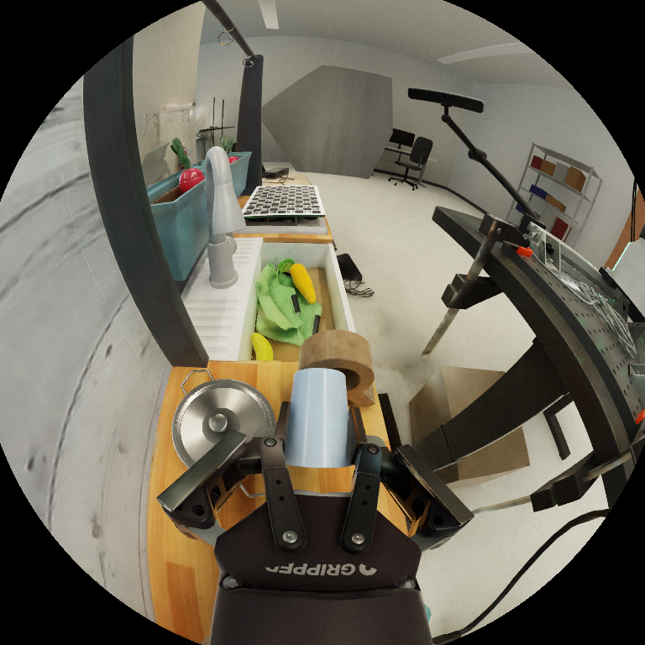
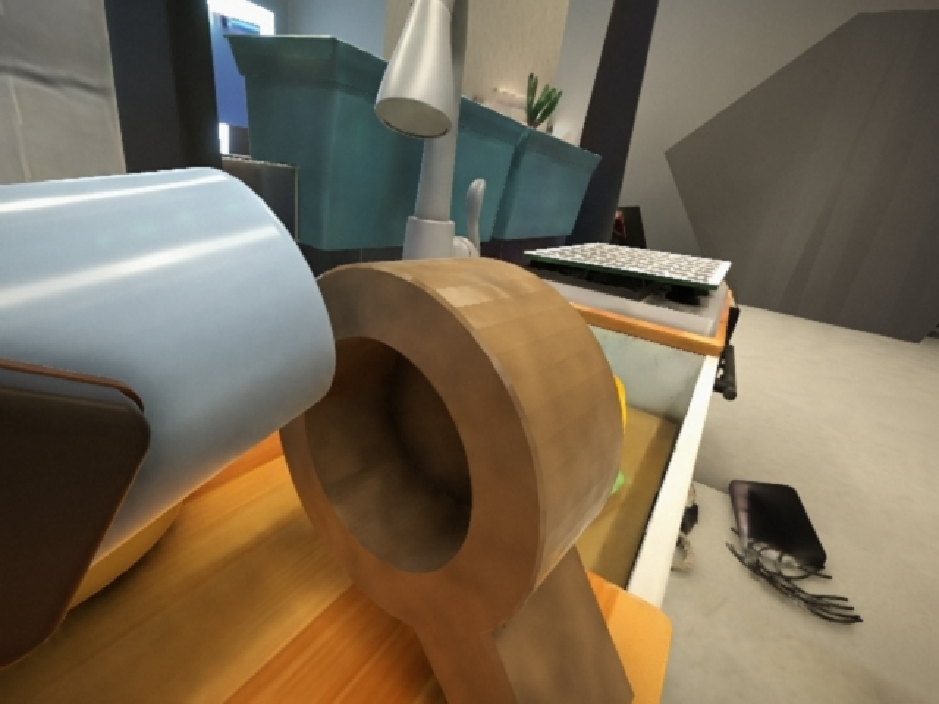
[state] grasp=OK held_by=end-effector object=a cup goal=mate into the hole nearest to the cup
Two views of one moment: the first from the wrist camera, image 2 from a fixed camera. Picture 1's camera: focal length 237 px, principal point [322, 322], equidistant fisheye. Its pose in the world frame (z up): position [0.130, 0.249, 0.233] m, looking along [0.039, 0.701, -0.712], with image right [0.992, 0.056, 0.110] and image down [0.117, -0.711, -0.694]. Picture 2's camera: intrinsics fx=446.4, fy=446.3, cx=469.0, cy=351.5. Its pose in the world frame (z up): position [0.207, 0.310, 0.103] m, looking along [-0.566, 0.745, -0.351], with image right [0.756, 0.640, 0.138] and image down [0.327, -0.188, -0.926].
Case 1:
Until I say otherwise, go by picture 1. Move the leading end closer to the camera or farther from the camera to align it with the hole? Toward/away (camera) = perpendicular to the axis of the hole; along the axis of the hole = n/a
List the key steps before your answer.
Picture 1: leading end at [319, 375], hole at [335, 381]
Picture 2: leading end at [259, 294], hole at [375, 456]
Let g be the gap along the axis, d the offset away from picture 1's camera, and s the offset to the right in picture 1
s ≈ -13.0 mm
In picture 1 it looks -4.7 mm out along the axis: 0.86 g + 0.5 d + 0.02 s = -4.7
In picture 2 it looks -30.7 mm across the axis (down is positive): 0.81 d + 0.59 s = -30.7
Solving: g = 11.4 mm, d = -28.4 mm
=> Farther
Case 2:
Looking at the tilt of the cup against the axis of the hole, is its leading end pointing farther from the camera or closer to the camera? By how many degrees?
Closer, 15°
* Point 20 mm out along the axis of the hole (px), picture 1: [336, 401]
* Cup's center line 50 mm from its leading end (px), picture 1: [317, 442]
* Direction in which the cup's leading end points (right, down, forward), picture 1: [0.02, -0.87, 0.49]
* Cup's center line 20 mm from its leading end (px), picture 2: [116, 350]
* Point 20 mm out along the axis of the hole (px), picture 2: [267, 509]
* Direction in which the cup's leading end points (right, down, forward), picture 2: [0.61, -0.44, 0.66]
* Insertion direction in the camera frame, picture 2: [0.61, -0.20, 0.77]
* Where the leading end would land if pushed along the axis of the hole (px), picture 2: [322, 288]
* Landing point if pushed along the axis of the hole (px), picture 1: [320, 362]
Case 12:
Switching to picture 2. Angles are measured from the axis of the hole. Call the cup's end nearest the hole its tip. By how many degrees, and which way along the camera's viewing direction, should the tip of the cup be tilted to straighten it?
7° away from the camera
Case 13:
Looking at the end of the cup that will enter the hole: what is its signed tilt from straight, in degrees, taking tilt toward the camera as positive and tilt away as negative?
7°
